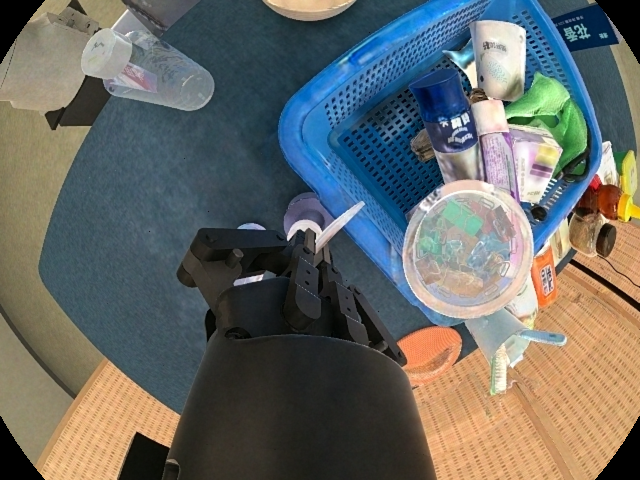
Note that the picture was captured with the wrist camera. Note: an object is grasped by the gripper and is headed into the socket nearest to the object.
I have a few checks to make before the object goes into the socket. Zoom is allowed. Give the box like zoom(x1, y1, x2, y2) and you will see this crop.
zoom(260, 170, 360, 270)
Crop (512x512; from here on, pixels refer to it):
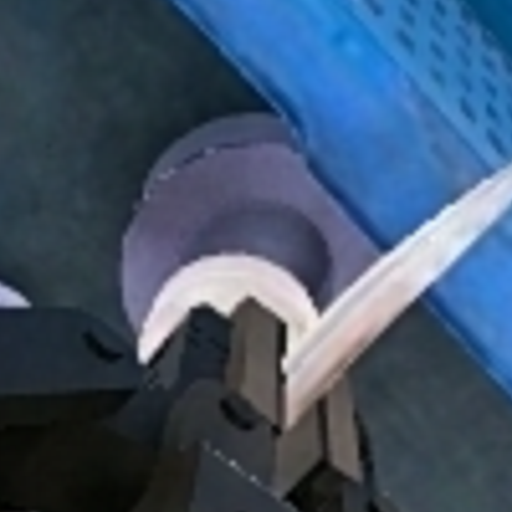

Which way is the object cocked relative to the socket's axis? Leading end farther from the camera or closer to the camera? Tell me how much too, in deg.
Hard to tell from this view: somewhere between 10° closer and 18° farther. A closer look or another angle would help.

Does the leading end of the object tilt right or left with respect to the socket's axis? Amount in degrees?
Unclear from this view: somewhere between 8° left and 20° right. A closer look or another angle would help.

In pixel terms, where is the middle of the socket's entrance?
x=254, y=276

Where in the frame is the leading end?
x=234, y=332

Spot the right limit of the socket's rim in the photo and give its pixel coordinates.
x=335, y=278

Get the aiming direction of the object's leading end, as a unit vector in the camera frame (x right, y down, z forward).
[0.03, -0.41, 0.91]

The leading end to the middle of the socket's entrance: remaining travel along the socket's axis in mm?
Can't tell exactly from this far: probably 12 to 40 mm. A closer look would settle it.

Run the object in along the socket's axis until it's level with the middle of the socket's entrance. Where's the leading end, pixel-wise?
x=237, y=281
